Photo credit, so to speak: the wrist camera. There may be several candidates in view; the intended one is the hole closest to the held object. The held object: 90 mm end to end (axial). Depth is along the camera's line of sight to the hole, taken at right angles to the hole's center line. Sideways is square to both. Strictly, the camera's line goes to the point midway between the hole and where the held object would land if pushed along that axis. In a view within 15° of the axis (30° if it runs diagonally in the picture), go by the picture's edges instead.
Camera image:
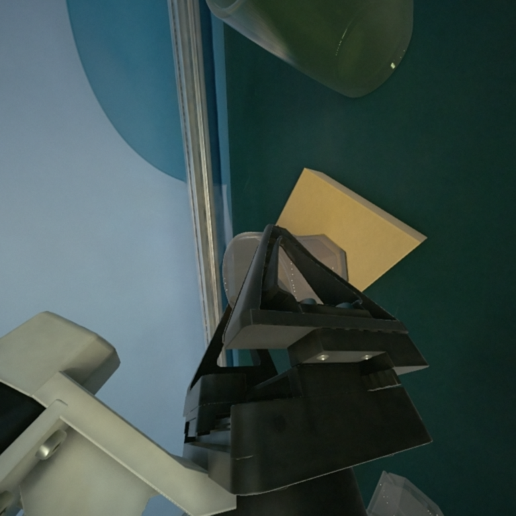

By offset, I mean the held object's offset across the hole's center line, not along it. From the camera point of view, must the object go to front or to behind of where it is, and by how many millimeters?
To behind, 4 mm
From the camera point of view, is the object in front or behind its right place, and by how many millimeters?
In front, 4 mm
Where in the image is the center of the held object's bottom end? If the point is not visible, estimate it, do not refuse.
[316, 265]
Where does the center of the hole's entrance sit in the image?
[315, 266]
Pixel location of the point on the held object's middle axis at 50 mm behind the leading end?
[286, 276]
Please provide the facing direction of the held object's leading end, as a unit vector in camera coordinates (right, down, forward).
[0.76, -0.17, 0.63]
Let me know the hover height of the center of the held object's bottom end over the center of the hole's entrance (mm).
3 mm
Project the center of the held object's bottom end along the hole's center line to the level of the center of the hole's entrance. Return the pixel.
[317, 264]
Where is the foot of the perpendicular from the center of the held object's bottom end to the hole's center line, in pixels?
[313, 266]
